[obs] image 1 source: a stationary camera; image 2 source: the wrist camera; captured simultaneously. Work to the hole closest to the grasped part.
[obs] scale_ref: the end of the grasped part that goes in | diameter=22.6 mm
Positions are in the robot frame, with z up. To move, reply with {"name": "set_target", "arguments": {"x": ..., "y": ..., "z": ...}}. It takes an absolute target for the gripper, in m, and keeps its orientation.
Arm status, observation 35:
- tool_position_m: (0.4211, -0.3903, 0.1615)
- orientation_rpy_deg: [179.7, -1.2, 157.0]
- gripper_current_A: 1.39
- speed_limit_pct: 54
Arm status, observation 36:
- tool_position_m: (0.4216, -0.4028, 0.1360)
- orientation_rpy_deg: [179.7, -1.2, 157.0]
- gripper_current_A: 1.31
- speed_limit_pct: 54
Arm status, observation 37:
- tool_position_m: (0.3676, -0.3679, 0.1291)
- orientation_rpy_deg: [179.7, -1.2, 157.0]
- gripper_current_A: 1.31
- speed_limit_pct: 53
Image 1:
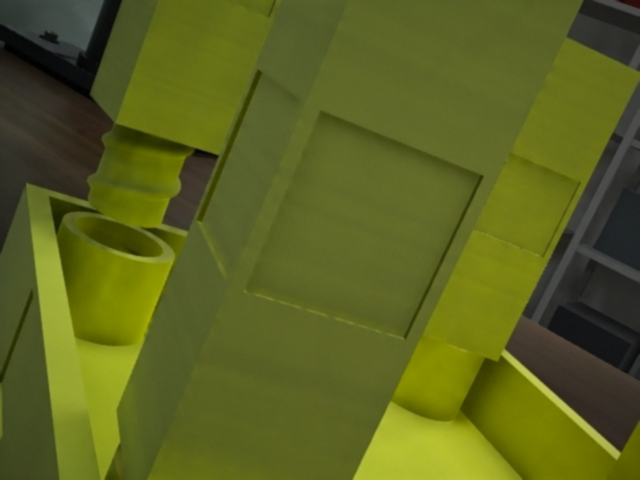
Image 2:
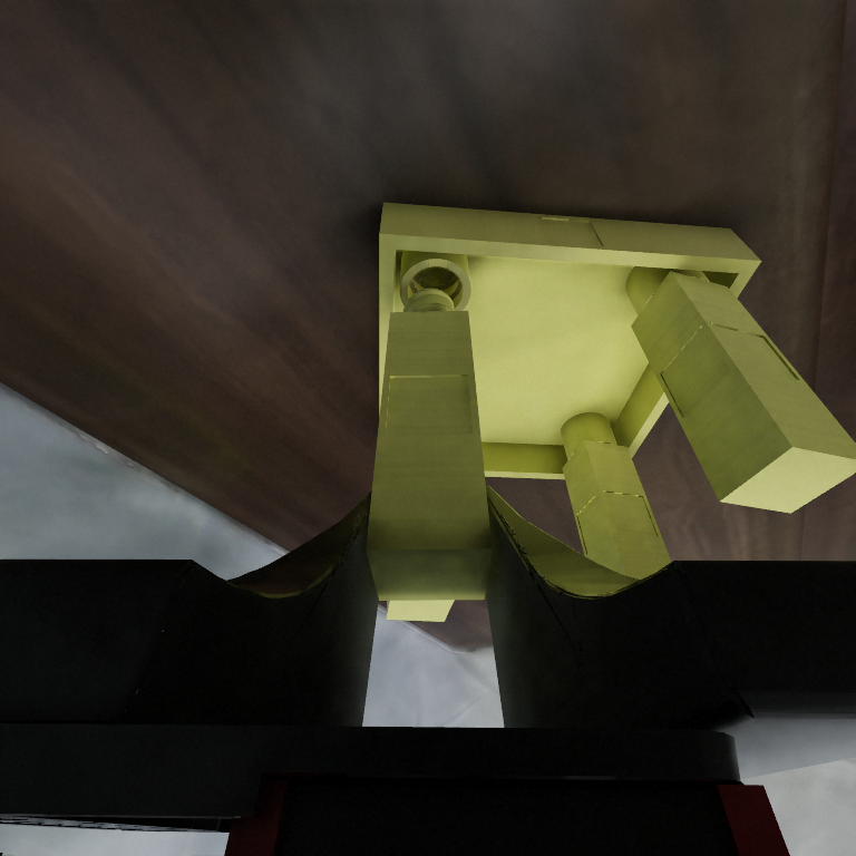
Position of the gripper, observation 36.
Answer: (0.4216, -0.4028, 0.1360)
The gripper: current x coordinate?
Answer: 0.3676 m
